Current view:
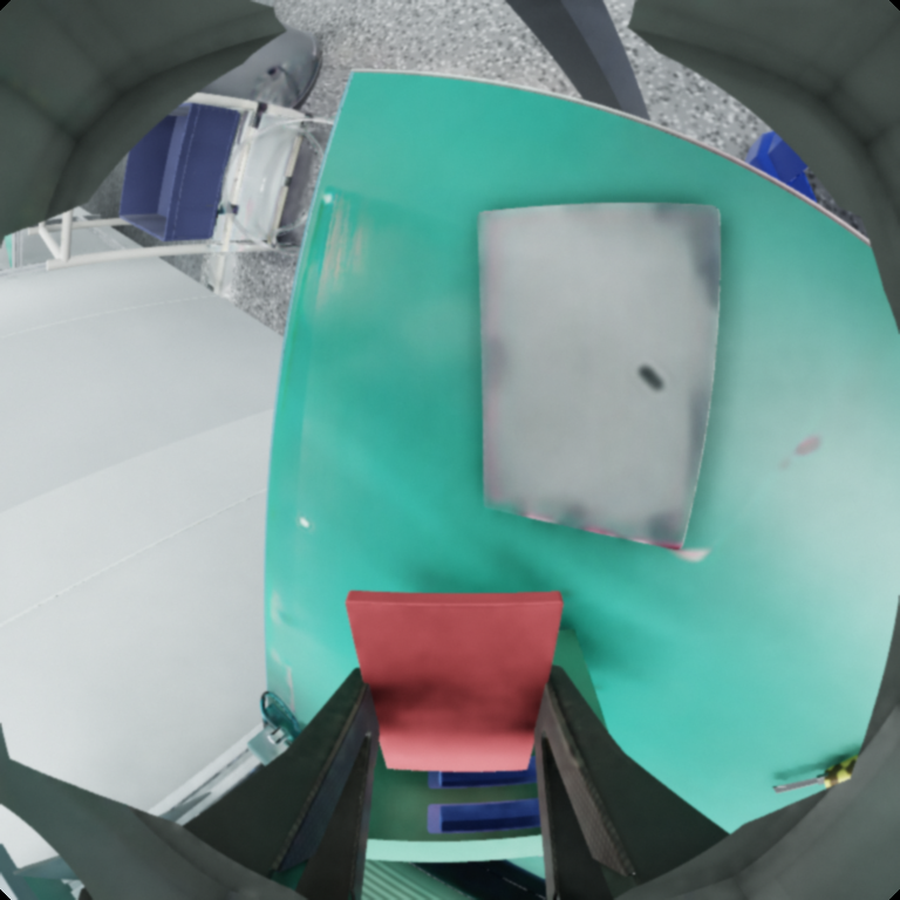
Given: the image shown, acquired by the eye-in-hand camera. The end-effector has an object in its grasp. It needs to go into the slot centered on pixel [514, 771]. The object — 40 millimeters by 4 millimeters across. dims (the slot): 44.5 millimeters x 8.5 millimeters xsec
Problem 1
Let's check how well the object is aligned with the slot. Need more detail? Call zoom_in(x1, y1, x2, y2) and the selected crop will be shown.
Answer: zoom_in(250, 440, 700, 890)
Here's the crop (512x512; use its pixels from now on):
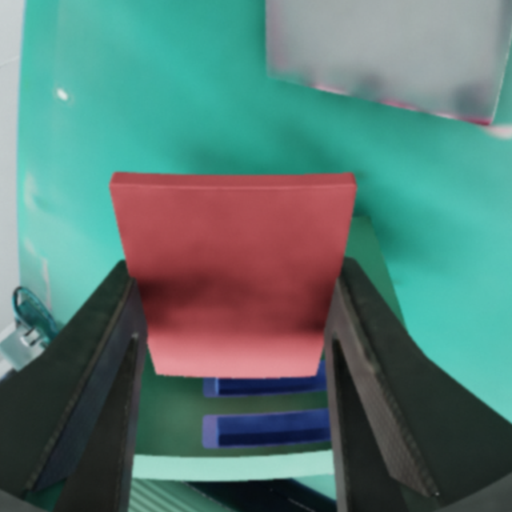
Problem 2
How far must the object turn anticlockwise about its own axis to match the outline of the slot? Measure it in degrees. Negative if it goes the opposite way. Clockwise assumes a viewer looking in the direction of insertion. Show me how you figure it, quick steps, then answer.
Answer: Across its leading end, its midline runs from [156, 368] to [315, 370]
Matched to the slot, that would run from [156, 371] to [315, 367]
So it's rolled about 3° clockwise
Answer: 3
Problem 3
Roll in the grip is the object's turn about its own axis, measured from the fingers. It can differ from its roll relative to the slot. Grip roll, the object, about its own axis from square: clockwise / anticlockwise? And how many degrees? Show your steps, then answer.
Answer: Across its leading end, its midline runs from [156, 368] to [315, 370]
Square in the fingers, that would run from [156, 369] to [315, 369]
So it's rolled about 1° clockwise
Answer: 1 deg clockwise
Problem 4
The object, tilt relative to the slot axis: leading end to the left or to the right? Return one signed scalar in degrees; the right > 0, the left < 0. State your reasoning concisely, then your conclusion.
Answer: Leading end at [236, 372]
50 mm back along its center line: [233, 253]
If it were straight, that would be at [232, 252]
The difference has a component of 1.1 px to the right
At about 5.51 px/mm, that's 1.1 / 5.51 = 0.2 mm
Its rear end leans asin(0.2 / 50) = 0° that way
Answer: 0
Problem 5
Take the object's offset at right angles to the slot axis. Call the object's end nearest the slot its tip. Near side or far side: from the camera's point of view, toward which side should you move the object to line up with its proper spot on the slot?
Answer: Far side
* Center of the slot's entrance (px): [301, 377]
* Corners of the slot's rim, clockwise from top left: [215, 368], [381, 354], [387, 379], [215, 395]
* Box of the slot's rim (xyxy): [215, 354, 387, 395]
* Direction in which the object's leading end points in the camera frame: [0.02, 0.93, 0.37]
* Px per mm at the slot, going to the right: 3.8
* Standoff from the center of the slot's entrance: 5.2 mm
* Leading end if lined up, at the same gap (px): [303, 369]
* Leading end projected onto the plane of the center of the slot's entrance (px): [236, 380]
